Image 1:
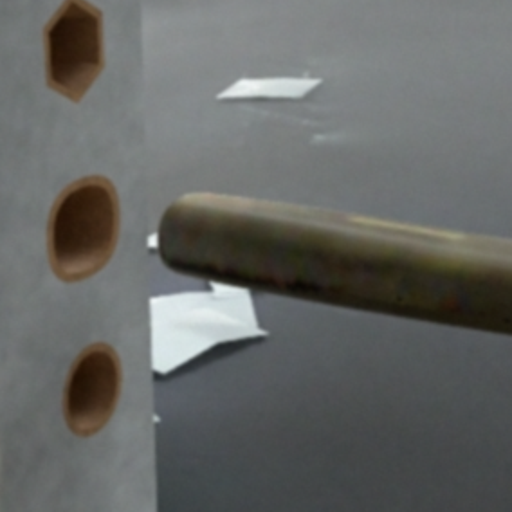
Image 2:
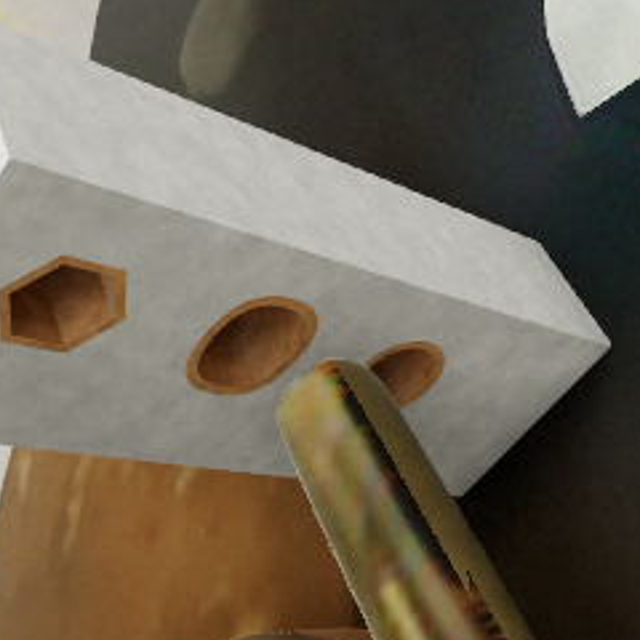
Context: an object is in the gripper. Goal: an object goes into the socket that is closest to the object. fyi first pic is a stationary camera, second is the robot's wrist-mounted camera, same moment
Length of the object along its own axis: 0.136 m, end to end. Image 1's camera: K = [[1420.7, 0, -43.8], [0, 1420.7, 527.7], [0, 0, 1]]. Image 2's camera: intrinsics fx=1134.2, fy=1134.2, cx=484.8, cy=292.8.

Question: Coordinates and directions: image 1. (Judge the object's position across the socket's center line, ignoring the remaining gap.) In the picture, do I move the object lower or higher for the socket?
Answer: Move it lower in the picture.
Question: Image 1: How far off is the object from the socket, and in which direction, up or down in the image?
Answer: 1.6 mm up
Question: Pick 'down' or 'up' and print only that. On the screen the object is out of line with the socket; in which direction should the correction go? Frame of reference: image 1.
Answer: down
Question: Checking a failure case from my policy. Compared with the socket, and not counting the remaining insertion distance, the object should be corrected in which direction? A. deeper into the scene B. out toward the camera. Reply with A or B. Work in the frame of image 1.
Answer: B
